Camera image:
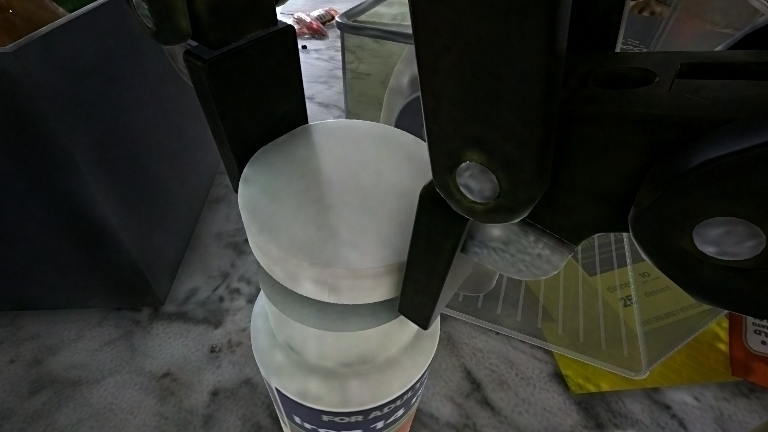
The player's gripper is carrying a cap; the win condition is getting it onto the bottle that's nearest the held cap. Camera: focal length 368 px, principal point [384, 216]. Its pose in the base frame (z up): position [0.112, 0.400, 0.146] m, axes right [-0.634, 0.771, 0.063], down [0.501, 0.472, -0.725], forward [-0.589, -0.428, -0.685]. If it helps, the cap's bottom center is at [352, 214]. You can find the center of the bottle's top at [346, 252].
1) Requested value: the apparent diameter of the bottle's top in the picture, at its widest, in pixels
176
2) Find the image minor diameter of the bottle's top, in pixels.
135
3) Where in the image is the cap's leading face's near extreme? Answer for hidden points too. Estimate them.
[352, 305]
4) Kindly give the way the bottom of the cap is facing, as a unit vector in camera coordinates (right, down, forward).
[-0.10, 0.67, 0.74]
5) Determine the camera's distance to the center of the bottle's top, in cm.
8.7 cm
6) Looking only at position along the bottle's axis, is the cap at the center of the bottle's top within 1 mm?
No
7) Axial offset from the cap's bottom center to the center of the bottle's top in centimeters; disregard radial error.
0.71 cm
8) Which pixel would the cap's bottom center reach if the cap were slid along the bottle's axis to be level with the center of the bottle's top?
[351, 235]
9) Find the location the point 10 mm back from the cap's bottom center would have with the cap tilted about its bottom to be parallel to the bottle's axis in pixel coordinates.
[352, 180]
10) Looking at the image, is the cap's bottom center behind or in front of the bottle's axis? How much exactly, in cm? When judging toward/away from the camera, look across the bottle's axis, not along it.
0.55 cm behind
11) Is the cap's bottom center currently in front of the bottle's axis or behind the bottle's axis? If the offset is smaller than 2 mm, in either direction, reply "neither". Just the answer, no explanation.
Behind
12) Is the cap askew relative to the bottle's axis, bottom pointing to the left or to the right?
Left
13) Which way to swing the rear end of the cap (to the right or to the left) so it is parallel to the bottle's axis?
Left
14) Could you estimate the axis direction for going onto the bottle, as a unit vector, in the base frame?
[0.00, 0.00, -1.00]
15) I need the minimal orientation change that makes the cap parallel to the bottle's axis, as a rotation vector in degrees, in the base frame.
[4, -2, 0]
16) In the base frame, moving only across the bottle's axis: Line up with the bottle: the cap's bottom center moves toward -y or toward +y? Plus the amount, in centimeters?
0.29 cm +y
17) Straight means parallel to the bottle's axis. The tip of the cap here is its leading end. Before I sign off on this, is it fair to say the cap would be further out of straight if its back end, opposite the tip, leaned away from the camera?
No
